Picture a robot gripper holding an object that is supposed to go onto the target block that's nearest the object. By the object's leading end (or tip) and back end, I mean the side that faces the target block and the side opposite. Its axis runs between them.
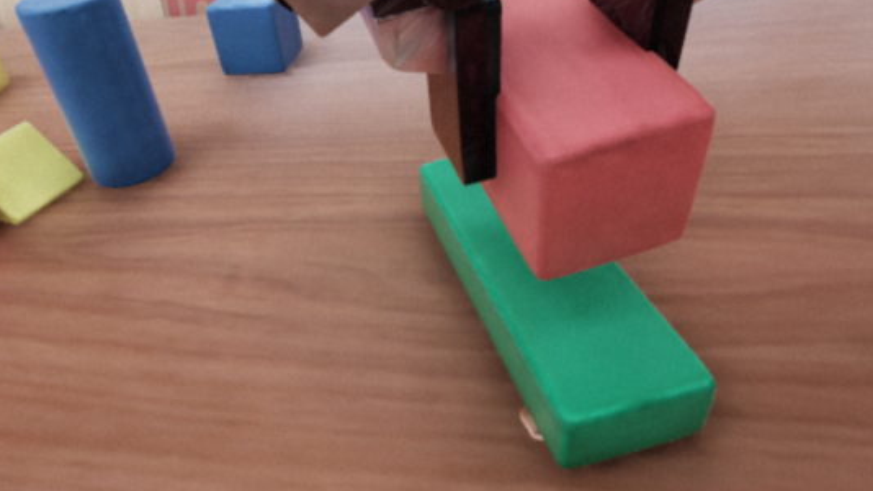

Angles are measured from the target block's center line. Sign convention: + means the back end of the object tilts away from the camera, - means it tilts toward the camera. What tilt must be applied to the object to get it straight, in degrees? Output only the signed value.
+9.0
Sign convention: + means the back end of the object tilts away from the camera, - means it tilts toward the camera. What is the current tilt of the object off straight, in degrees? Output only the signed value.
-9.0
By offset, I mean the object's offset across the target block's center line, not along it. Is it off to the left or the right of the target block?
right
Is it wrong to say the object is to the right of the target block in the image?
No
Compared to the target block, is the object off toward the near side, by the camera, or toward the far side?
Toward the far side, 5.5 mm.
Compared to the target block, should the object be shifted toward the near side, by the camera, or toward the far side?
Toward the near side, 5.5 mm.
